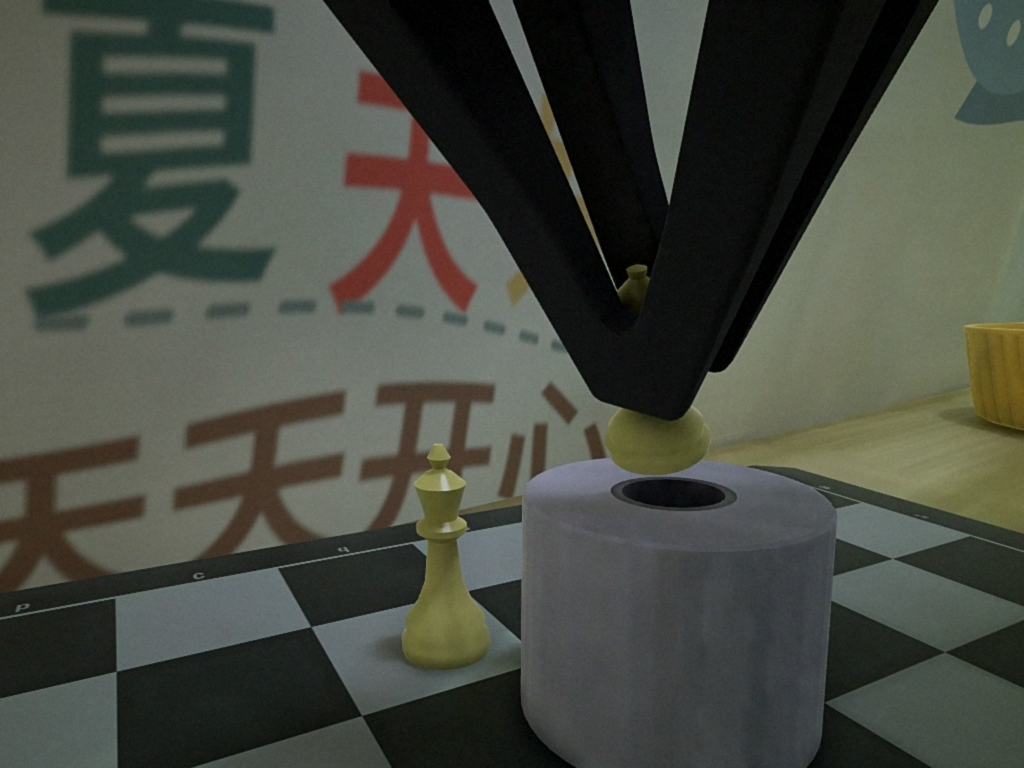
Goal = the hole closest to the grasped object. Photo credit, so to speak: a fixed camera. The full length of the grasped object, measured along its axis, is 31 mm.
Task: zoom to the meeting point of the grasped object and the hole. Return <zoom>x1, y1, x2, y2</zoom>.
<zoom>440, 230, 900, 690</zoom>
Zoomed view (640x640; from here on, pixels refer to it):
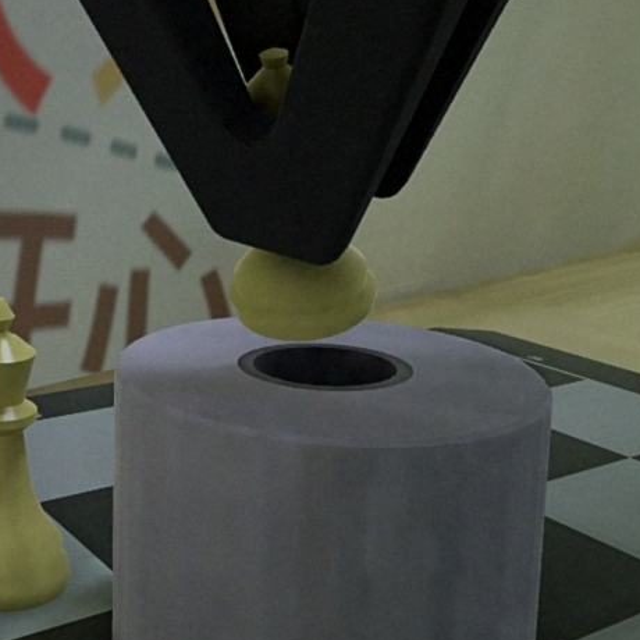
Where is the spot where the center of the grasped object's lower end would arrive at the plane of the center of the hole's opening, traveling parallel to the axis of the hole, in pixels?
(300, 377)
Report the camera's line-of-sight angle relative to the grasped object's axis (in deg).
54°
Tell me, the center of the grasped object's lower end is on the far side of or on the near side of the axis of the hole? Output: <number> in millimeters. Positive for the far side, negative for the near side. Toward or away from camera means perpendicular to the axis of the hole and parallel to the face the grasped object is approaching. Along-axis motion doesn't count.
-5.7
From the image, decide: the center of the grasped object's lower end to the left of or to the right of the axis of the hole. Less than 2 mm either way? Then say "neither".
Left
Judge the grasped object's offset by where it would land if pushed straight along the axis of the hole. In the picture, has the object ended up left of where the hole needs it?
Yes
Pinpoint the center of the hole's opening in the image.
(324, 365)
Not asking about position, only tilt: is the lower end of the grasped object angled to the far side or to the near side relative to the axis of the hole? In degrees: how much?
Far side, 23°
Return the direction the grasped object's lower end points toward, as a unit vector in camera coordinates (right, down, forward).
[0.16, 0.85, 0.50]
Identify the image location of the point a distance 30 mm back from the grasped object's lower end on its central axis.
(285, 61)
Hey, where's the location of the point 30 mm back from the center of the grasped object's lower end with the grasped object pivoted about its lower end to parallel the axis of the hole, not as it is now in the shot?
(312, 39)
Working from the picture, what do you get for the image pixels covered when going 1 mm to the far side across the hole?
2.3
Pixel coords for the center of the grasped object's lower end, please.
(303, 299)
